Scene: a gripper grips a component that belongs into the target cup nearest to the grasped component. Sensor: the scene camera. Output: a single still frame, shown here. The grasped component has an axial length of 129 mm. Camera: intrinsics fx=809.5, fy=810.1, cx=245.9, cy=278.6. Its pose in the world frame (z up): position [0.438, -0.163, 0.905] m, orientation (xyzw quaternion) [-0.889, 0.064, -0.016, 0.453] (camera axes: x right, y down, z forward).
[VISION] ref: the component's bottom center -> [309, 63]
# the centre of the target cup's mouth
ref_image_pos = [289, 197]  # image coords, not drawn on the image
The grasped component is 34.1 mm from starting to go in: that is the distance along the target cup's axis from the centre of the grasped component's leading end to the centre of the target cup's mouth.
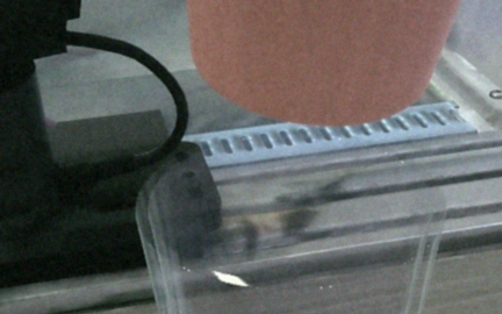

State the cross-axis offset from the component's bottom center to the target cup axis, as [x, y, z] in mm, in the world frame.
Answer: [-6.7, -8.5, 0.0]

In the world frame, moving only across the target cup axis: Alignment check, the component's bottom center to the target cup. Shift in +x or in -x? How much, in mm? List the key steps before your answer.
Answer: Move right ≈ -5.0 mm, along [0.98, -0.18, 0.00]
Move away from the camera ≈ -9.6 mm, along [0.18, 0.98, 0.00]
x: -5.0 × 0.98 + -9.6 × 0.18 = -6.6 mm
=> -x, 6.6 mm

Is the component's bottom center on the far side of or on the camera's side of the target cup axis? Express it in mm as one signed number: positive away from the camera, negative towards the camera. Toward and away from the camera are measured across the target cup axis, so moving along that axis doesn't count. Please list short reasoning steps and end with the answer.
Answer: Bottom at [309, 63], target cup at [289, 197]
Gap along the axis ≈ 34.1 mm
Pushed straight in, it lands at [307, 180]
Its miss has a component of 17.4 px away from the camera
Scale that way ≈ 1.81 px/mm
Offset = 17.4 / 1.81 = 9.6 mm
=> 9.6

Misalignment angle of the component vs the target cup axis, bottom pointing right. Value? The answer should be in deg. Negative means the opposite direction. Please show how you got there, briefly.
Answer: Bottom at [309, 63]
10 mm back along its center line: [314, 27]
If it were straight, that would be at [310, 25]
The difference has a component of 4.7 px right
At about 4.03 px/mm, that's 4.7 / 4.03 = 1.2 mm
Its top leans asin(1.2 / 10) = 7° that way, so its bottom points left
=> -7

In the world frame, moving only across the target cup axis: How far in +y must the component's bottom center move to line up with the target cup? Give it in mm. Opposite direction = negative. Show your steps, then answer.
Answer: Move right ≈ -5.0 mm, along [0.98, -0.18, 0.00]
Move away from the camera ≈ -9.6 mm, along [0.18, 0.98, 0.00]
y: -5.0 × -0.18 + -9.6 × 0.98 = -8.5 mm
=> -8.5

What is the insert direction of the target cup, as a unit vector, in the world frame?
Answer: [0.00, 0.00, -1.00]

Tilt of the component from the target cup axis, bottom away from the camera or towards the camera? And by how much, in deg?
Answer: Away, 8°

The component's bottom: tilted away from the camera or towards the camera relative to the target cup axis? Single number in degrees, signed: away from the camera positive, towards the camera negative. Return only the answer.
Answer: 8

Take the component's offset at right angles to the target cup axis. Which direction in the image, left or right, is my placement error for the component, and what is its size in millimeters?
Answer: Right, 5.0 mm

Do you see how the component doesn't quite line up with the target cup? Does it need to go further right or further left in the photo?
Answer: It needs to go further left.

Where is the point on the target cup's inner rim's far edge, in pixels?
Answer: [291, 134]

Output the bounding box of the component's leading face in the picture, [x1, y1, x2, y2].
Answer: [193, 8, 425, 131]

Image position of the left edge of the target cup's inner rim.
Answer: [148, 197]

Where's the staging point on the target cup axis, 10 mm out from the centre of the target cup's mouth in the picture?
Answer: [289, 165]

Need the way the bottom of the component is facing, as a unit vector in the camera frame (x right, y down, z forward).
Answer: [-0.08, 0.71, 0.70]
